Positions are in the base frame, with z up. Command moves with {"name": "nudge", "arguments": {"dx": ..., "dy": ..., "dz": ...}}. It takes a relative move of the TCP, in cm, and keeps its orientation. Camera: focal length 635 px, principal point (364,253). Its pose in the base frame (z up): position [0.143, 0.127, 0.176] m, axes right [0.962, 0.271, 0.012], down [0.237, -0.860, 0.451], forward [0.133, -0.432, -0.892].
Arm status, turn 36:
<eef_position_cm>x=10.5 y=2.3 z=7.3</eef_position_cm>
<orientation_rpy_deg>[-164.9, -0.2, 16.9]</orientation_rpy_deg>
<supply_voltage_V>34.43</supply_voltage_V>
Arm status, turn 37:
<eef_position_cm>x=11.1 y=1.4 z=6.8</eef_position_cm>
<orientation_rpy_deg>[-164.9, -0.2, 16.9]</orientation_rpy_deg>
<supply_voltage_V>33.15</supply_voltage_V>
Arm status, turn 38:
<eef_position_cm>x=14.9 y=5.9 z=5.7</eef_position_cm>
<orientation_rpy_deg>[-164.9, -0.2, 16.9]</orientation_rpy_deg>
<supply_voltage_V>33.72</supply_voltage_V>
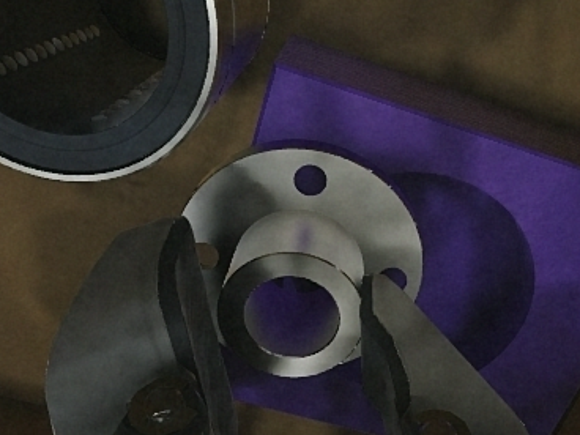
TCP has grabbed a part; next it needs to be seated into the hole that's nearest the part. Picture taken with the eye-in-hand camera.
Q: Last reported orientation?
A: [-164.9, -0.2, 16.9]
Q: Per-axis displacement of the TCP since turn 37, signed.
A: x=3.8 y=4.5 z=-1.1
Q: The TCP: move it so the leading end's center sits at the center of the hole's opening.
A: {"name": "nudge", "arguments": {"dx": 2.7, "dy": -0.3, "dz": -0.1}}
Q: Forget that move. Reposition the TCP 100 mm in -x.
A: {"name": "nudge", "arguments": {"dx": -10.0, "dy": 0.0, "dz": 0.0}}
